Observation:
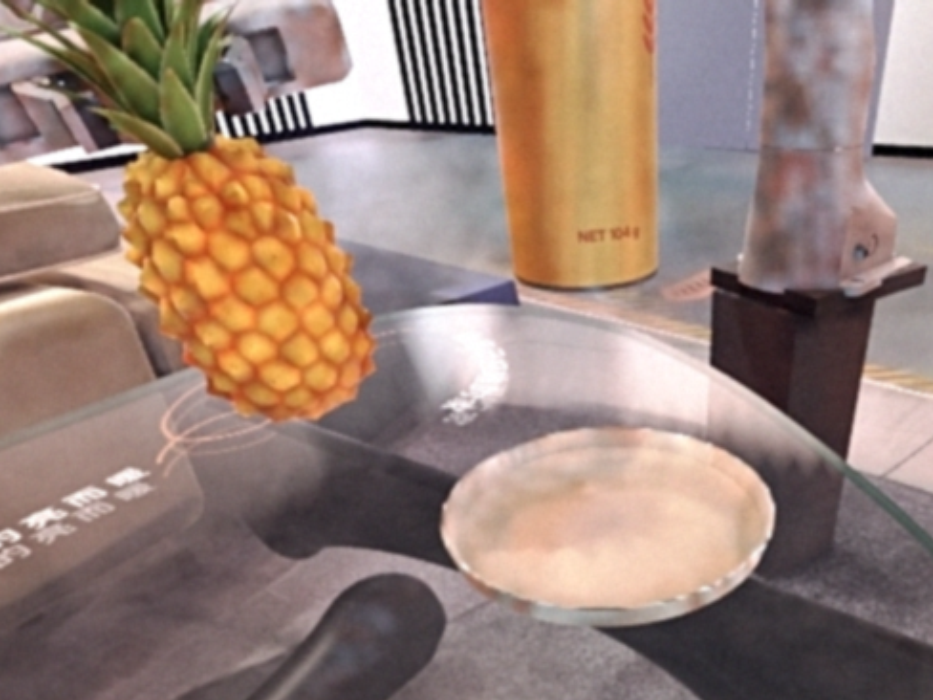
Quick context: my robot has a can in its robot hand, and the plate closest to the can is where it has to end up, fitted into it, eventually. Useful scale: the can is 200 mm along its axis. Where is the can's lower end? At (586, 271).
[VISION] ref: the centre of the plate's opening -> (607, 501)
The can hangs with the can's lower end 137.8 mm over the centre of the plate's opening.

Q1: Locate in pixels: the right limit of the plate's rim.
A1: (766, 493)
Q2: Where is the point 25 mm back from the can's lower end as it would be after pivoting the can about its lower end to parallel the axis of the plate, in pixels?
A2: (582, 214)
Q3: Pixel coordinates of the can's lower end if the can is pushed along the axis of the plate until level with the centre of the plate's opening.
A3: (601, 514)
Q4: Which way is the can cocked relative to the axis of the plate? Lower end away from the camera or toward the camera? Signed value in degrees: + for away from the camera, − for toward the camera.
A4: 0
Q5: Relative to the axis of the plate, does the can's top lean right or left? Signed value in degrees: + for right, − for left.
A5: 0
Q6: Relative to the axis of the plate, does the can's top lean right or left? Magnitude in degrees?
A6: 0 degrees
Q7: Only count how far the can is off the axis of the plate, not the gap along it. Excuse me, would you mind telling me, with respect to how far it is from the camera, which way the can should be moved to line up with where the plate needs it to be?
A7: Farther from the camera
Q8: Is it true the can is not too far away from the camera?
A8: Yes
